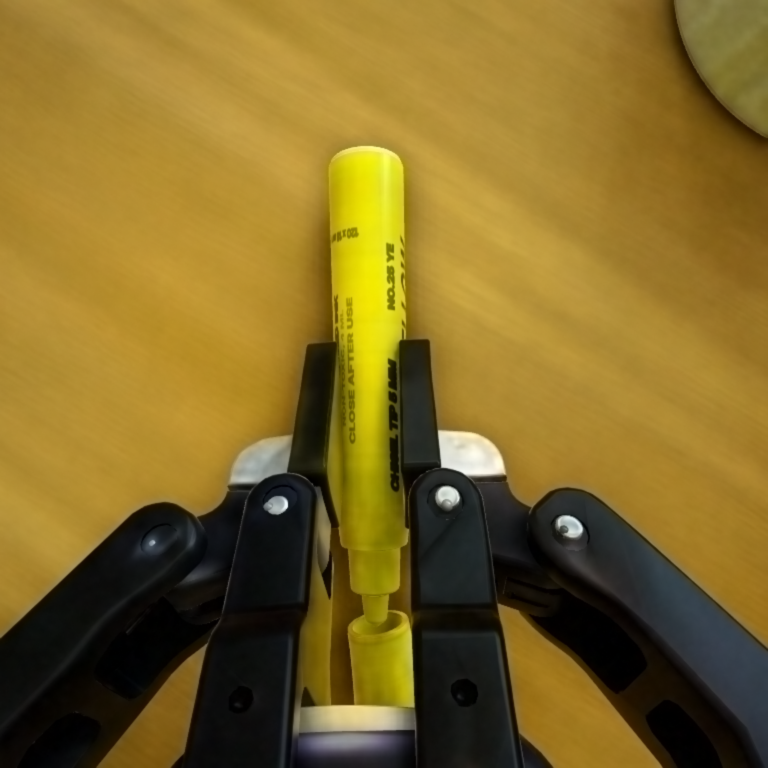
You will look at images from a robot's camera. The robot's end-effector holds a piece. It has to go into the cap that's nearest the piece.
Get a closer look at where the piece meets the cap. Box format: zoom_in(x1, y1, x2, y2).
zoom_in(260, 460, 510, 710)
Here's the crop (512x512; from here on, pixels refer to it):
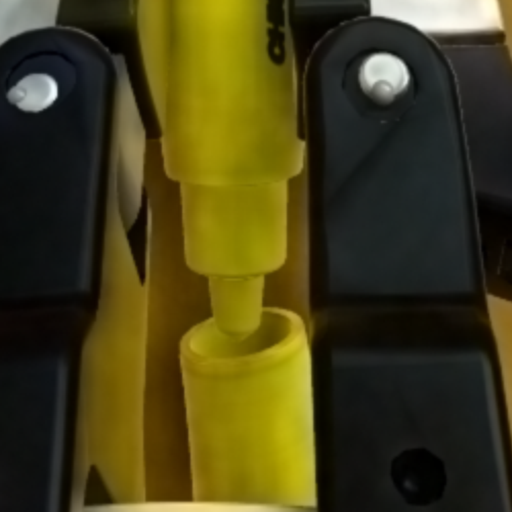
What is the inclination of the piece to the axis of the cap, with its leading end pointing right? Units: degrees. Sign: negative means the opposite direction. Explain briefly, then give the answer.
Leading end at (237, 343)
30 mm back along its center line: (231, 73)
If it were straight, that would be at (194, 78)
The difference has a component of 37.6 px right
At about 8.79 px/mm, that's 37.6 / 8.79 = 4.3 mm
Its back end leans asin(4.3 / 30) = 8° that way, so its leading end points left
=> -8
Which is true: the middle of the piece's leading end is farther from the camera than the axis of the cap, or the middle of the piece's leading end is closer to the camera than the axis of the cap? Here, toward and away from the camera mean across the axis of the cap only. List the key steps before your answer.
Leading end at (237, 343), cap at (241, 333)
Gap along the axis ≈ 2.5 mm
Pushed straight in, it lands at (241, 365)
Its miss has a component of 31.0 px closer to the camera
Scale that way ≈ 3.67 px/mm
Offset = 31.0 / 3.67 = 8.4 mm
=> closer
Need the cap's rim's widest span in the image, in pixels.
104
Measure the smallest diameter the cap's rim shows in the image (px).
43
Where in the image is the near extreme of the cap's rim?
(244, 356)
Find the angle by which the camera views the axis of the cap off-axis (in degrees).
68
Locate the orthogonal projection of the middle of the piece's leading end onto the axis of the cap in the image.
(237, 313)
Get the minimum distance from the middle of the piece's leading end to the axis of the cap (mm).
8.5
